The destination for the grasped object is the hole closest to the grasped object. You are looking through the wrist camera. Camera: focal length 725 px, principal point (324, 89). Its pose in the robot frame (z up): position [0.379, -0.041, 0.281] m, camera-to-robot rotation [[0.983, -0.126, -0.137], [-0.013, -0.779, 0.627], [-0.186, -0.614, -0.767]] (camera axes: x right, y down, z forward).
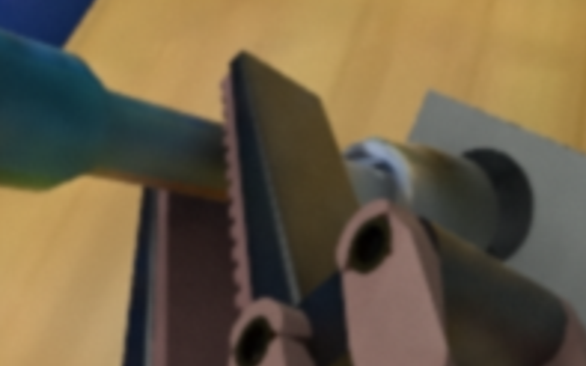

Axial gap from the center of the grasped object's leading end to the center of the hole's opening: 3.7 mm
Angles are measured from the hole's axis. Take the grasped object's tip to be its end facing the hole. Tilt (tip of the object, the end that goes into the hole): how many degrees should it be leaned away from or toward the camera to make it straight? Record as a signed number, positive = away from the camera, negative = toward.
-4°
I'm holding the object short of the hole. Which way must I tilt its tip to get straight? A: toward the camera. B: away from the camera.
A
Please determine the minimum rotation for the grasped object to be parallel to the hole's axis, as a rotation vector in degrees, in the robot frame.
[-2, -3, -2]
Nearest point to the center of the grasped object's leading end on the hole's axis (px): (471, 205)
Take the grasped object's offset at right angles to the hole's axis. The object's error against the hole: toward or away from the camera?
Away
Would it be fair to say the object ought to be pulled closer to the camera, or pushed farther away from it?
pulled
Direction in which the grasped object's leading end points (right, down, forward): [0.65, 0.23, 0.72]
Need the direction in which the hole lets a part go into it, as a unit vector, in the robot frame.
[0.56, 0.22, -0.80]
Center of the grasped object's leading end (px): (447, 212)
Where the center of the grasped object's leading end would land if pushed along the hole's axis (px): (455, 214)
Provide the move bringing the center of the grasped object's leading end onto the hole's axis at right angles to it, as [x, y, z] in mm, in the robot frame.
[6.2, -0.8, 4.1]
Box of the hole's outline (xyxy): [430, 148, 533, 268]
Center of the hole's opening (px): (478, 207)
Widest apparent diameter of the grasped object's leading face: 117 px
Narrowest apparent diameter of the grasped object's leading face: 100 px
